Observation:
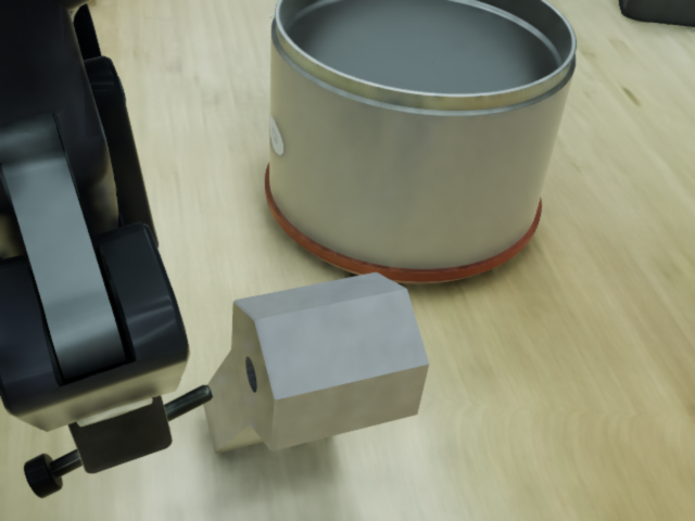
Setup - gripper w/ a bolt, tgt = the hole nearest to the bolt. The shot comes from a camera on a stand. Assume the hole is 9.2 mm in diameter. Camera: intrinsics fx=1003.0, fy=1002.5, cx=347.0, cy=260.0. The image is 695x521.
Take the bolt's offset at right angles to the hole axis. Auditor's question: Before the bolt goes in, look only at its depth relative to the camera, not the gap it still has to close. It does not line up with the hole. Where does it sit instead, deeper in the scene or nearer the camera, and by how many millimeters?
Nearer the camera, 3.2 mm
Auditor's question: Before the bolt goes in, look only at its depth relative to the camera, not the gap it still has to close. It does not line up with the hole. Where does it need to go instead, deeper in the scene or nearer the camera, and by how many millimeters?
Deeper in the scene, 3.2 mm
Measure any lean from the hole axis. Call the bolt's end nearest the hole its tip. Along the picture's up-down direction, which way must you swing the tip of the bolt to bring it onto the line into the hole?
Downward
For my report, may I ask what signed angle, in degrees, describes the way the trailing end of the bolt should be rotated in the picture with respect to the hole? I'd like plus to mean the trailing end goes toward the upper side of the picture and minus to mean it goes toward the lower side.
+14°
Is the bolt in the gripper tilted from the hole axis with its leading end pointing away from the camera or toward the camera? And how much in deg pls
toward, 16 degrees
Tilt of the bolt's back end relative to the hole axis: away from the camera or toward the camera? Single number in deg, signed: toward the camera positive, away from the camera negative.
-16
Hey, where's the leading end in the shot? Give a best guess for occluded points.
[210, 390]
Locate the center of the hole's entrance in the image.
[251, 374]
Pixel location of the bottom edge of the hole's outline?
[255, 392]
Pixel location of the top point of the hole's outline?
[247, 356]
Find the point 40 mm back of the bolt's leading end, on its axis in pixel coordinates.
[59, 467]
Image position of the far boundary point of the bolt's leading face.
[211, 389]
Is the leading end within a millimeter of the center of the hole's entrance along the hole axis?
no
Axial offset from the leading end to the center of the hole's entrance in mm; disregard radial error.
11.4 mm
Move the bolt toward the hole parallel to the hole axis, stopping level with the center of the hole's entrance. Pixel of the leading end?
[255, 380]
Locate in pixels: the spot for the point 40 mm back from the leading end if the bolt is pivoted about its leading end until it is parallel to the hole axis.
[41, 428]
